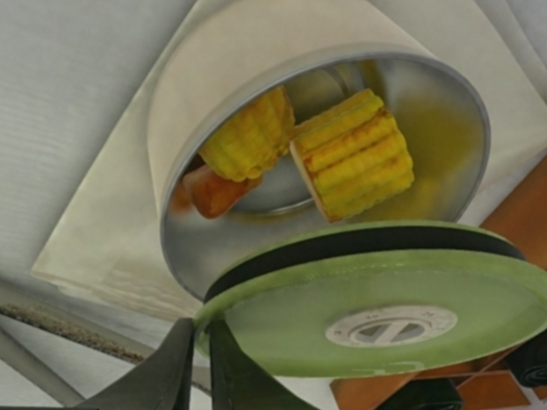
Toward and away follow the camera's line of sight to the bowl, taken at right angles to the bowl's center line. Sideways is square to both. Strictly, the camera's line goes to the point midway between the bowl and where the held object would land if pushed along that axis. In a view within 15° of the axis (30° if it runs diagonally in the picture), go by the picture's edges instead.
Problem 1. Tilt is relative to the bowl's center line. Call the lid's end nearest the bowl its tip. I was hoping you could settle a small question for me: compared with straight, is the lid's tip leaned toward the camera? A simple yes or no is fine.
Yes

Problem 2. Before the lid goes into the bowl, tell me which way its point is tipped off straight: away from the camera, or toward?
Toward

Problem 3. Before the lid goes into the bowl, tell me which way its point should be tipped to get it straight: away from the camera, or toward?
Away

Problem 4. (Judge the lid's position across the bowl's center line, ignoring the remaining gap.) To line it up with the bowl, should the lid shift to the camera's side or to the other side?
the camera's side

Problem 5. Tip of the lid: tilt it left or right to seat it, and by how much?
Left by 16°

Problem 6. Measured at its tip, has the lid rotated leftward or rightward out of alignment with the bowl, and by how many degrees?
Rightward, 16°

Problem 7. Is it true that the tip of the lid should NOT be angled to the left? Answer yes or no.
no
